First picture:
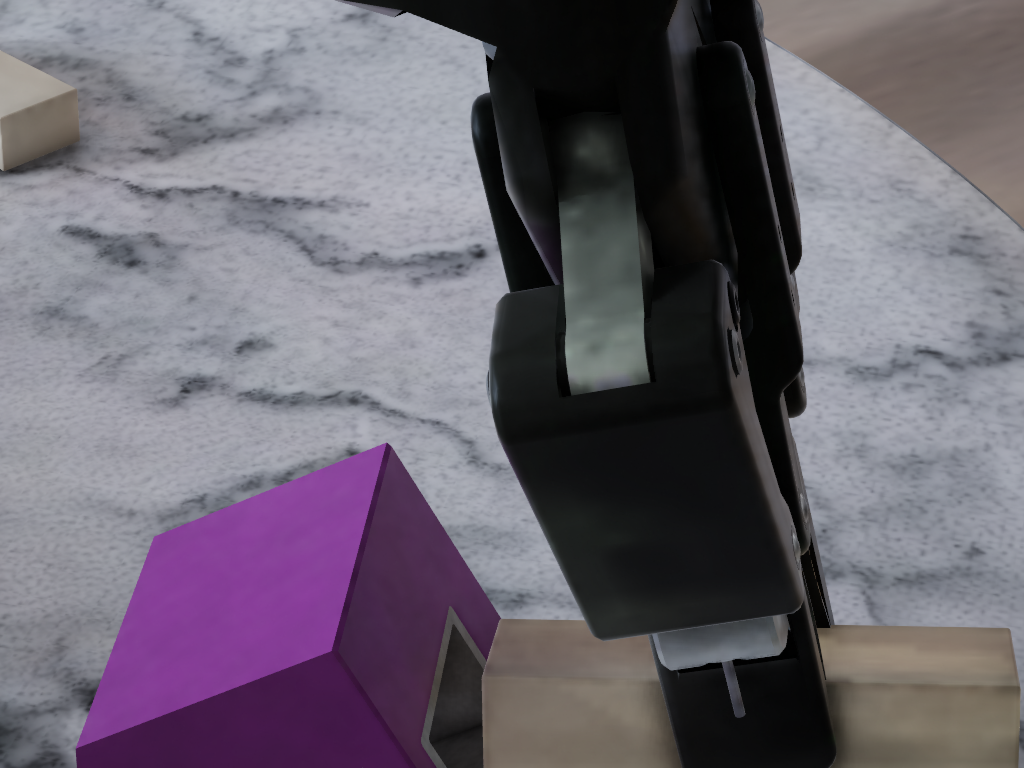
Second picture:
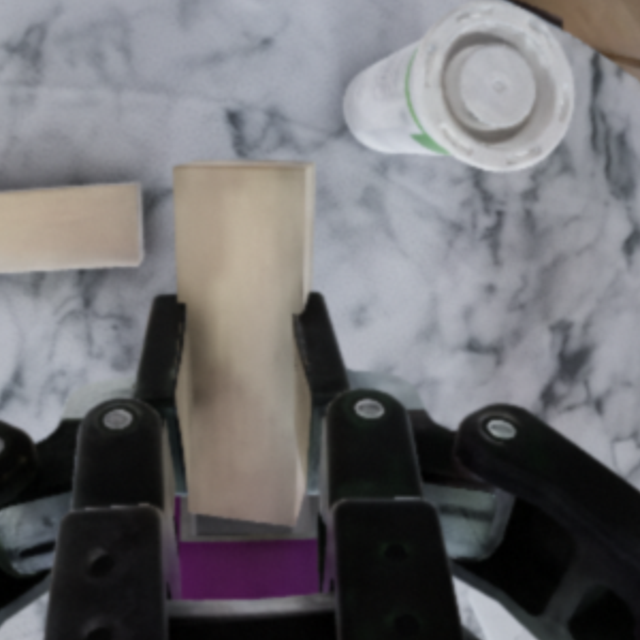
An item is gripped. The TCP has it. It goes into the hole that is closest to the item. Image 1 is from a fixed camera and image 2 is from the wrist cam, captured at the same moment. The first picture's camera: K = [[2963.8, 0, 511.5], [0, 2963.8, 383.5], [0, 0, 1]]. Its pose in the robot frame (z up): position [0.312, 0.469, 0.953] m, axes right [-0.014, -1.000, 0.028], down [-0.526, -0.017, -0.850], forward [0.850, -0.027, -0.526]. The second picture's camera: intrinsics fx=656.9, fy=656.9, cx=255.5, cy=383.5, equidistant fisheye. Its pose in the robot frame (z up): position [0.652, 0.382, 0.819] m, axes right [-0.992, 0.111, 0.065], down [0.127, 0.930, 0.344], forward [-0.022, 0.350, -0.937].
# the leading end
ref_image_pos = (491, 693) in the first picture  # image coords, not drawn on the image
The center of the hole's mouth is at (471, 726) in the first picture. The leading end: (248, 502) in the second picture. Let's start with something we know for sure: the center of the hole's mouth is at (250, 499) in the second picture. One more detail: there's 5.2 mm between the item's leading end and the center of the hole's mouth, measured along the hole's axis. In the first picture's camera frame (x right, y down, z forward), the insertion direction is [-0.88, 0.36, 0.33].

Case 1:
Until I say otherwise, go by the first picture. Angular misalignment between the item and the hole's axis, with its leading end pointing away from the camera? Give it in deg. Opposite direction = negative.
-15
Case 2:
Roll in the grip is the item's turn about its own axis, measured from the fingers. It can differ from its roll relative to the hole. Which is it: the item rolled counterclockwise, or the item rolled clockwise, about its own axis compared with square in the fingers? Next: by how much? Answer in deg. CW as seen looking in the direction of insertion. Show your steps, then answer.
Across its leading end, its midline runs from (490, 646) to (492, 740)
Square in the fingers, that would run from (489, 652) to (493, 733)
So it's rolled about 15° clockwise
So: clockwise, 15°
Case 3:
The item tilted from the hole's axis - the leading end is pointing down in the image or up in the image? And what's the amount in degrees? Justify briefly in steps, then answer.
Leading end at (491, 693)
50 mm back along its center line: (837, 700)
If it were straight, that would be at (803, 578)
The difference has a component of 127.9 px down in the image
At about 7.11 px/mm, that's 127.9 / 7.11 = 18.0 mm
Its tail end leans asin(18.0 / 50) = 21° that way, so its leading end points up in the image
So: up, 21°
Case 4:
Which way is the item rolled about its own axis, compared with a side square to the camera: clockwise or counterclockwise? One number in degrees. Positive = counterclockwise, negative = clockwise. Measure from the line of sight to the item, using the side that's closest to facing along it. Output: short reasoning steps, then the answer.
Across its leading end, its midline runs from (490, 646) to (492, 740)
Square to the camera, that would run from (492, 642) to (490, 744)
So it's rolled about 21° counterclockwise
So: 21
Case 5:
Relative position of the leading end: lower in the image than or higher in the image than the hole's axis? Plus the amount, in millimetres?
higher, 3.5 mm
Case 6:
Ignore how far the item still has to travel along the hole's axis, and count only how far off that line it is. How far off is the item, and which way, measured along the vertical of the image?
3.5 mm toward the top
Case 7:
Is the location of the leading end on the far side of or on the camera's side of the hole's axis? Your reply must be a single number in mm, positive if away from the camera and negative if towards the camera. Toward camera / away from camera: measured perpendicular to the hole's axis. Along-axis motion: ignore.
-1.3
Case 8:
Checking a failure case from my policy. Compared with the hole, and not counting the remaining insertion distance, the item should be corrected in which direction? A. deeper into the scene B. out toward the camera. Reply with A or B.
A
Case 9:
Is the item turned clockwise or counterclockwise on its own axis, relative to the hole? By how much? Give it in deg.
clockwise, 16°
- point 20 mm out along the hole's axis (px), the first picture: (592, 682)
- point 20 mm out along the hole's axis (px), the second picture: (253, 453)
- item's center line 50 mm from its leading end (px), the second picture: (246, 290)
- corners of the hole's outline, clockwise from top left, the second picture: (191, 468), (305, 465), (312, 532), (191, 535)
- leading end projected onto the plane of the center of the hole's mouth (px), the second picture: (247, 513)
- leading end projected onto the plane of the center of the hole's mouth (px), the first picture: (460, 704)
